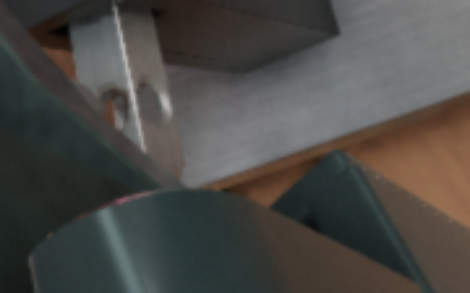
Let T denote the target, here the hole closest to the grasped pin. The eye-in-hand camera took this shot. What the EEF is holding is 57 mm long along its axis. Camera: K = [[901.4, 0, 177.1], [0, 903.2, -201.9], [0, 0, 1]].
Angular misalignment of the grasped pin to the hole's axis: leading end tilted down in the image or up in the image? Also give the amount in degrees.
Unclear from this view: probably between 9° down and 38° down. I'd look again from closer, or from another side.
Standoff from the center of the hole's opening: 2.7 mm
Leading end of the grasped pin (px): [101, 111]
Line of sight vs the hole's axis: 39°
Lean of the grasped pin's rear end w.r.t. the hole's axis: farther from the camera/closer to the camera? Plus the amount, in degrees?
Can't tell exactly from this view: probably between 6° closer and 23° farther. A closer look or another angle would help.
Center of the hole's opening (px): [108, 110]
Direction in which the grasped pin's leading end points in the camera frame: [0.60, 0.50, 0.63]
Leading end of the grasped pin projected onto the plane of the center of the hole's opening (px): [111, 112]
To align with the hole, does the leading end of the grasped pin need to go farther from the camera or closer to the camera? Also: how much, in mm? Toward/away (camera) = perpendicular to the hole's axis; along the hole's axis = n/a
Farther, 0.7 mm
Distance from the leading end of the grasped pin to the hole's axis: 0.8 mm
